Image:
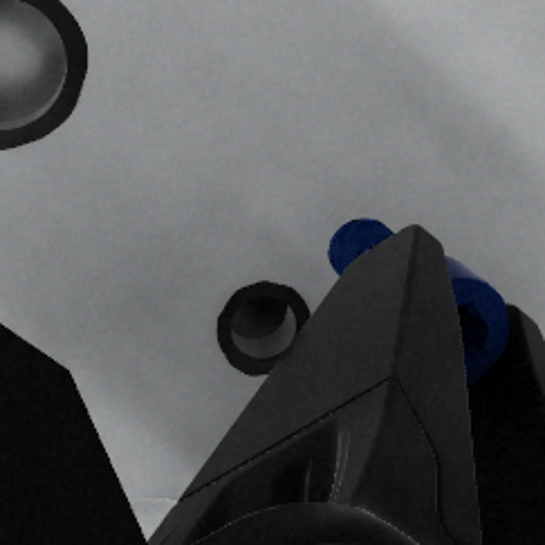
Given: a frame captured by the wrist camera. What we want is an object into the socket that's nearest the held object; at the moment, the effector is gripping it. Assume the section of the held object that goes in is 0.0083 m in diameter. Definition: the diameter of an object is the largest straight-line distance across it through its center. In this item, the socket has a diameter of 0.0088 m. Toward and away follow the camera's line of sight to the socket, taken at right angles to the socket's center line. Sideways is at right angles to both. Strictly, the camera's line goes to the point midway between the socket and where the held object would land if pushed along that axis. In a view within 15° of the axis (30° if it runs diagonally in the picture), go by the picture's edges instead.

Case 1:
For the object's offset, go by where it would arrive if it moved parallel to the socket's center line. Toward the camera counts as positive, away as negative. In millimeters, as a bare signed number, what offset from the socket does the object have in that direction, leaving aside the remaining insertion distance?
8.5
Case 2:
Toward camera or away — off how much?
8.5 mm toward the camera.
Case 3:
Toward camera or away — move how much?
8.5 mm away from the camera.
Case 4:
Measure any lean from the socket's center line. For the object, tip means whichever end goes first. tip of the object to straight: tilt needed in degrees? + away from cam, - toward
+11°
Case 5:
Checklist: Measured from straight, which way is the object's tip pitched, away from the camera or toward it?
The tip is pitched 11° toward the camera.
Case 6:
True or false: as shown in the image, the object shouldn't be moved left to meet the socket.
False
